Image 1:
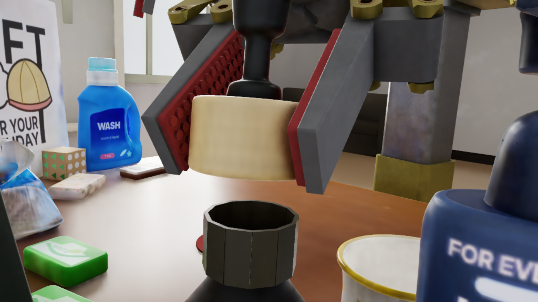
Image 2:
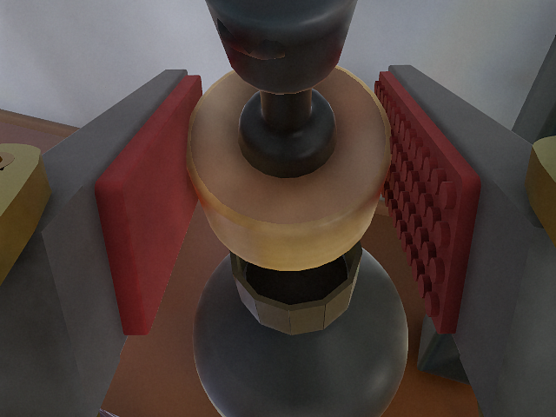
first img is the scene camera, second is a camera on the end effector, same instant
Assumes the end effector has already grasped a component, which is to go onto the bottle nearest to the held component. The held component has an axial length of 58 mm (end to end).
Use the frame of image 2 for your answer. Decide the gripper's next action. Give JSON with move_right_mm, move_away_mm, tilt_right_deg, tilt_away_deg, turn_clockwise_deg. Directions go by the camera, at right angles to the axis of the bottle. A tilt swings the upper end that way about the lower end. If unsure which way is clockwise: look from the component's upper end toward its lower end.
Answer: {"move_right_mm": 0.4, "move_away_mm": -5.9, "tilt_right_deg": -1, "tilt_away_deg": 6, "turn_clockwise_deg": 0}
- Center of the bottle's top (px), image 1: (251, 213)
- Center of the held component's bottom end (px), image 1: (248, 171)
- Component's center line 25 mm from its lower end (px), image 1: (254, 91)
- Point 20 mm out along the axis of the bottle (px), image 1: (254, 155)
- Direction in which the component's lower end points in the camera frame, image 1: [-0.08, 0.99, 0.08]
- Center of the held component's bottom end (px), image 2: (289, 190)
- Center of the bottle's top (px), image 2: (294, 246)
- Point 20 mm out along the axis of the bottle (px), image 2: (292, 203)
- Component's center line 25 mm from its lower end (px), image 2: (287, 125)
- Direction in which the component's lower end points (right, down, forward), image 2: [0.04, 0.41, 0.91]
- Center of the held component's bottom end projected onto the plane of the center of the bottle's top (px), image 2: (291, 224)
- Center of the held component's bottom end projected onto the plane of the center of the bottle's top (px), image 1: (246, 219)
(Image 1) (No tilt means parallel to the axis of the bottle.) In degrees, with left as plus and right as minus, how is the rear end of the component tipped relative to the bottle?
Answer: -2°
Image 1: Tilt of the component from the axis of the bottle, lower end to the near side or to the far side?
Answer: Near side
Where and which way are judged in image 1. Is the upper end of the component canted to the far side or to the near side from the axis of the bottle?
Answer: Far side
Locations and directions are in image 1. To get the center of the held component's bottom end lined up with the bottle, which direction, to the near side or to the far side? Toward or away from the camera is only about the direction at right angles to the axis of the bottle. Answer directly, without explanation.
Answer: Far side
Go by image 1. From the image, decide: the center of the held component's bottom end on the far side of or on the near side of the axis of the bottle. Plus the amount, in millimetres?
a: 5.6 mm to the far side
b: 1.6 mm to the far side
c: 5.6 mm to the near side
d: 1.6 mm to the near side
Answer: c
